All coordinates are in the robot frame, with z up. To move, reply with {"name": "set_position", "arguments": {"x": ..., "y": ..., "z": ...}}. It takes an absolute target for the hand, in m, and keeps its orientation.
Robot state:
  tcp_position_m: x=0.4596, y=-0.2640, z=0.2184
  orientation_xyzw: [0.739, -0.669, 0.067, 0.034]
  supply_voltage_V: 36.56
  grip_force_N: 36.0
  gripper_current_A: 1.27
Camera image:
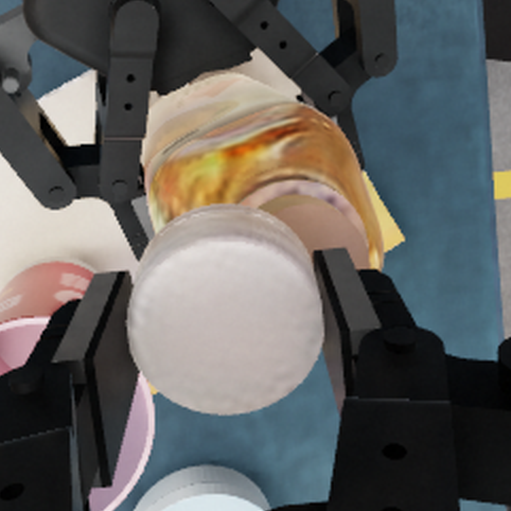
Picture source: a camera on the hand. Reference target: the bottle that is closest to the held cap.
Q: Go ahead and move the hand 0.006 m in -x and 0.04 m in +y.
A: {"name": "set_position", "arguments": {"x": 0.4536, "y": -0.2240, "z": 0.2184}}
